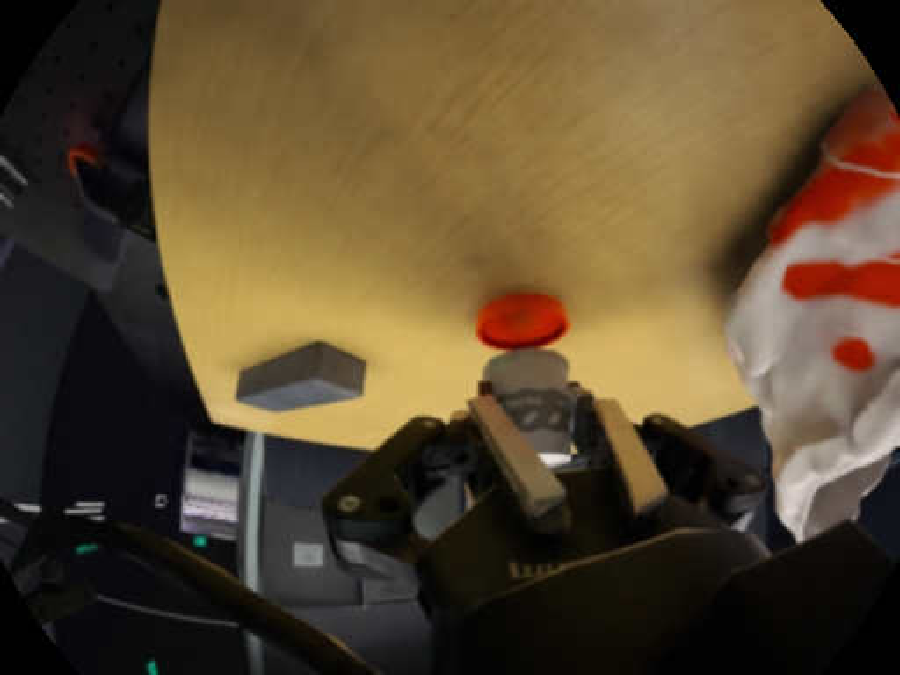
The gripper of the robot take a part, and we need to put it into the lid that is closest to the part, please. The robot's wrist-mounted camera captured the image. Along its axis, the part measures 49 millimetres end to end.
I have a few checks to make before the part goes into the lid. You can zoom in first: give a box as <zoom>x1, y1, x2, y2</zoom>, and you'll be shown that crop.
<zoom>390, 290, 630, 530</zoom>
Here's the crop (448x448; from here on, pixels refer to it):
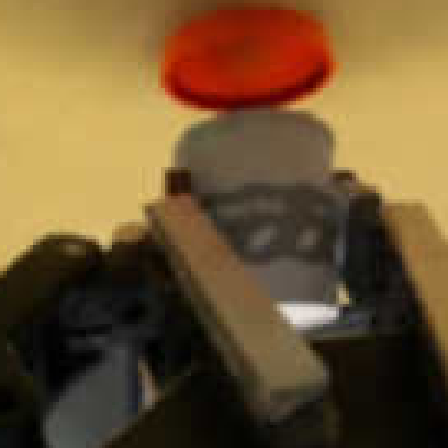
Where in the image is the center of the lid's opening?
(248, 78)
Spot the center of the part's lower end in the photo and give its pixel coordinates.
(254, 148)
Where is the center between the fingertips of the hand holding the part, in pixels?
(256, 201)
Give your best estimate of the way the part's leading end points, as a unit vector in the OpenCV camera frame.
[0.02, -0.84, 0.54]
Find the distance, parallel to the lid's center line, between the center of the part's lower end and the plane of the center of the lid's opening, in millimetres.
21.7 mm
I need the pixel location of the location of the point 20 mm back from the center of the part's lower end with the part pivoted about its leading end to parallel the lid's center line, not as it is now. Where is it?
(260, 217)
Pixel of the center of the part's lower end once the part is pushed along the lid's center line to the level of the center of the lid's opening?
(247, 78)
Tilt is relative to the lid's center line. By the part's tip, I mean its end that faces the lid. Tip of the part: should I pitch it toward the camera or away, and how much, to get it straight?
Toward, 7°
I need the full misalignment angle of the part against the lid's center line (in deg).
7
